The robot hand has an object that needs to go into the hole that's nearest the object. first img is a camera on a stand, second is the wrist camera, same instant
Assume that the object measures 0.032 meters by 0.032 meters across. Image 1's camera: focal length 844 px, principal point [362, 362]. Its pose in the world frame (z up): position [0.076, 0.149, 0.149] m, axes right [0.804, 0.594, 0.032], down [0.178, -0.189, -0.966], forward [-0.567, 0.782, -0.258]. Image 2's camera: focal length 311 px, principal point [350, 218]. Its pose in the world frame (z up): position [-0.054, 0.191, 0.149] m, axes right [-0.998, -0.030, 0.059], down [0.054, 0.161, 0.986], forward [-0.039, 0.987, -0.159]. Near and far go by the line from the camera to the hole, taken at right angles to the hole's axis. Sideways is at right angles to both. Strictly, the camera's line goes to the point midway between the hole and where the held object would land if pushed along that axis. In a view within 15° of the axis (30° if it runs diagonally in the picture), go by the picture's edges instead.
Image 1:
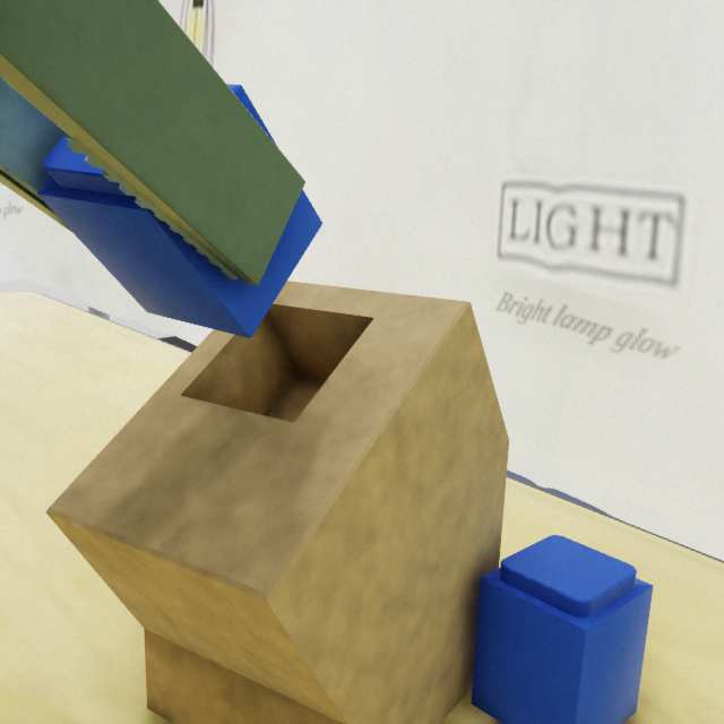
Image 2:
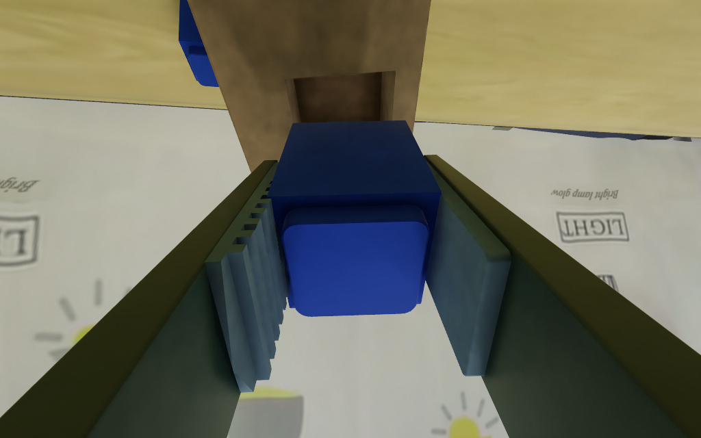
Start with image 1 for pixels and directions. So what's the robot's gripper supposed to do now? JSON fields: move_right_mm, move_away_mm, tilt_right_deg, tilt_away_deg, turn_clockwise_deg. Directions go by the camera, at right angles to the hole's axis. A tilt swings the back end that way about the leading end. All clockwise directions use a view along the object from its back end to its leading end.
{"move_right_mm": 0.1, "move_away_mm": -0.2, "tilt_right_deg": 9, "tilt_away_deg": 10, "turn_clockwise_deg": -2}
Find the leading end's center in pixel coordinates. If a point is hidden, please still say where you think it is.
[233, 268]
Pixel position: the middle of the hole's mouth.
[277, 356]
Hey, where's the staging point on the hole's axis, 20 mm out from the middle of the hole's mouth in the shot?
[245, 292]
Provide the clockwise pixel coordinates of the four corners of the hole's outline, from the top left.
[263, 302], [374, 317], [293, 422], [180, 395]
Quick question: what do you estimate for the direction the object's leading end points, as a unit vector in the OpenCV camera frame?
[0.36, 0.55, 0.75]
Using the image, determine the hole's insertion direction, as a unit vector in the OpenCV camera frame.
[0.30, 0.73, 0.61]
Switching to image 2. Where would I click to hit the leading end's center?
[350, 172]
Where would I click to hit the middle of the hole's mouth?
[343, 124]
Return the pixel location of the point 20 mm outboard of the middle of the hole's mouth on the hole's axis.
[347, 158]
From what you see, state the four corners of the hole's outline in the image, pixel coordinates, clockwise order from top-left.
[284, 79], [395, 70], [389, 158], [301, 166]
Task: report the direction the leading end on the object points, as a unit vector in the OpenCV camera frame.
[-0.03, -0.59, 0.80]
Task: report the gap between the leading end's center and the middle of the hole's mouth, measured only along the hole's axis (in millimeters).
27 mm
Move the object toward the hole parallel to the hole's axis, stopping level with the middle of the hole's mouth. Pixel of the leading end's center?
[343, 124]
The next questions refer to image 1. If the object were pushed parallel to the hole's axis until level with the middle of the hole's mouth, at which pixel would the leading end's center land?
[276, 356]
